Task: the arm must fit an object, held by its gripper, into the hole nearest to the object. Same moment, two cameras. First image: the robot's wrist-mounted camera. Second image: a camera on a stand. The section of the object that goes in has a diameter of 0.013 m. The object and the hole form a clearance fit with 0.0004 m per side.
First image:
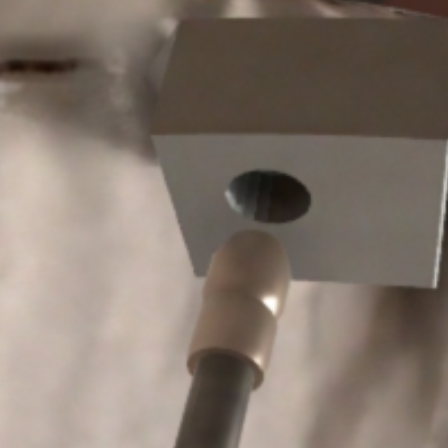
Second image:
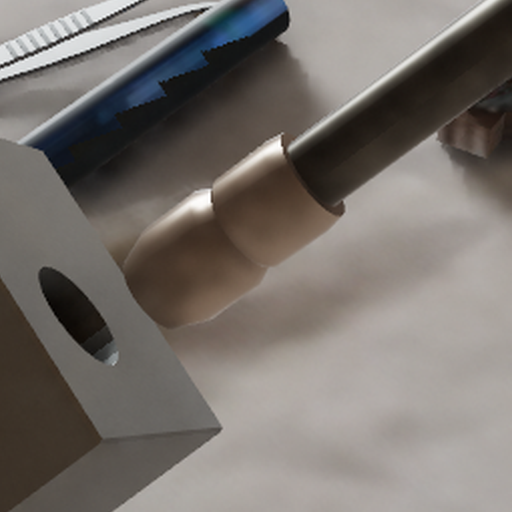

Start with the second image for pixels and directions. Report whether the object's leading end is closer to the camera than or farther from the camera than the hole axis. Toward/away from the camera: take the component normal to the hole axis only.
farther
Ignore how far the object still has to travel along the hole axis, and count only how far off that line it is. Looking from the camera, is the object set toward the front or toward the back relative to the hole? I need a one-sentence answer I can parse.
It is set toward the back.
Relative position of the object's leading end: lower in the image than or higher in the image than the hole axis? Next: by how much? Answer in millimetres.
3 mm lower
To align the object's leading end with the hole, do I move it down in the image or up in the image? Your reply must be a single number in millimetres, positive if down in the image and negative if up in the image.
-3
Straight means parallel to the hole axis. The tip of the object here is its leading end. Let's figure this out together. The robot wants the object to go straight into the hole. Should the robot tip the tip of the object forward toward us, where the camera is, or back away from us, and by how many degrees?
Forward toward us, 8 degrees.
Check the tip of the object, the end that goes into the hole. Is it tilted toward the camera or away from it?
Away from it
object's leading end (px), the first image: [256, 246]
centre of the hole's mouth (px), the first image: [268, 197]
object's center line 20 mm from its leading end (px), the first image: [232, 341]
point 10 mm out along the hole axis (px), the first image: [261, 246]
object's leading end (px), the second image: [145, 298]
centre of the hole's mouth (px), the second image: [78, 315]
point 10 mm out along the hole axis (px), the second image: [146, 264]
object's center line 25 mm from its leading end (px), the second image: [308, 177]
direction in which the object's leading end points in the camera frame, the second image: [-0.78, 0.57, 0.27]
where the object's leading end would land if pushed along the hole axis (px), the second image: [104, 329]
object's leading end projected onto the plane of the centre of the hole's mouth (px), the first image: [261, 217]
